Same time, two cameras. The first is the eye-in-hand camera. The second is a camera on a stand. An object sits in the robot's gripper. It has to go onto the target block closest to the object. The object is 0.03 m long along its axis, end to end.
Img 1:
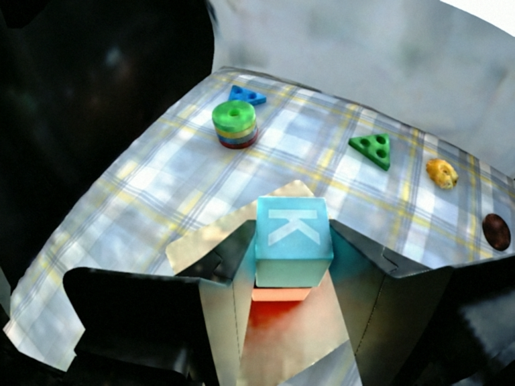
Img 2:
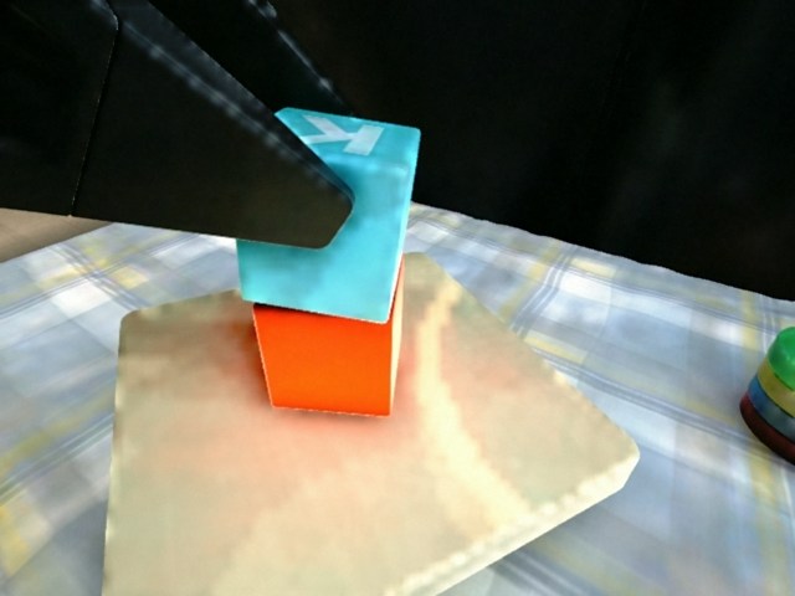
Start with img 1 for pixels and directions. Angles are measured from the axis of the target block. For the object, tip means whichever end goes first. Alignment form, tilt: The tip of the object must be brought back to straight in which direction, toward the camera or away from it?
The tip must be brought back 6° away from the camera.

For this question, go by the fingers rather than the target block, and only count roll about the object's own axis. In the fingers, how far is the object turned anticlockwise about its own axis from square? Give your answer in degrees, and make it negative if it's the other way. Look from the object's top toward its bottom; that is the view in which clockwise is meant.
-2
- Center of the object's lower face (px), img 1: [287, 259]
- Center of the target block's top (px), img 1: [281, 259]
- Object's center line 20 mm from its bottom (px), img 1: [291, 238]
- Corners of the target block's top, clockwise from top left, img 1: [251, 232], [309, 232], [313, 288], [250, 289]
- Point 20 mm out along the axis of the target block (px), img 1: [284, 243]
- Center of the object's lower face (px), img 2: [330, 275]
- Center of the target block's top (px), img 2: [335, 274]
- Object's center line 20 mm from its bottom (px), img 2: [334, 188]
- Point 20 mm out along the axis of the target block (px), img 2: [330, 190]
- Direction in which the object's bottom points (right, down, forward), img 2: [-0.13, 0.81, 0.57]
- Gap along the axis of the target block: 1.5 mm
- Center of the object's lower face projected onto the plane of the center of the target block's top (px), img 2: [331, 280]
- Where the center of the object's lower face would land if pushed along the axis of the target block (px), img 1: [287, 260]

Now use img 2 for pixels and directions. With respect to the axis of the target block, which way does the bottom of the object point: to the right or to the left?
Left
